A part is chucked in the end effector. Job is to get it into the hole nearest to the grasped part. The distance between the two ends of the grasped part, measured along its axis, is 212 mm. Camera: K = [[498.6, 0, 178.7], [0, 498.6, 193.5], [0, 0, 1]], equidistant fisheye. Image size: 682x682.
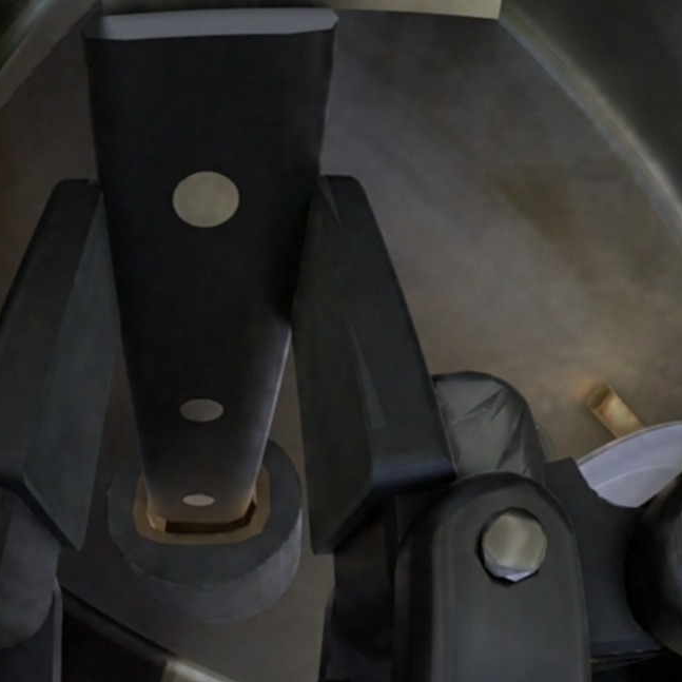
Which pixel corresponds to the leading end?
(199, 488)

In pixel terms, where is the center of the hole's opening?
(201, 496)

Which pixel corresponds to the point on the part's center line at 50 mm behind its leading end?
(200, 386)

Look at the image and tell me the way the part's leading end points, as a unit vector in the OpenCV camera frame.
[0.03, 0.83, 0.55]

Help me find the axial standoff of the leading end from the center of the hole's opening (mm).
4.2 mm

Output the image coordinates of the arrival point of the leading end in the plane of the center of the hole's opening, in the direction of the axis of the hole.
(202, 495)

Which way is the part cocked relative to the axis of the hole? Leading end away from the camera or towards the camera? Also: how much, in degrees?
Away, 8.0 deg

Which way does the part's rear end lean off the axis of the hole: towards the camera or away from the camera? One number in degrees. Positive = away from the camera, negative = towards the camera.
-8.0

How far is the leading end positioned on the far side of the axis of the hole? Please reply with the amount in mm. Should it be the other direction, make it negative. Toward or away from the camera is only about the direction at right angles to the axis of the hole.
0.2

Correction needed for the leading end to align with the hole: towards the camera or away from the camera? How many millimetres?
Towards, 0.2 mm
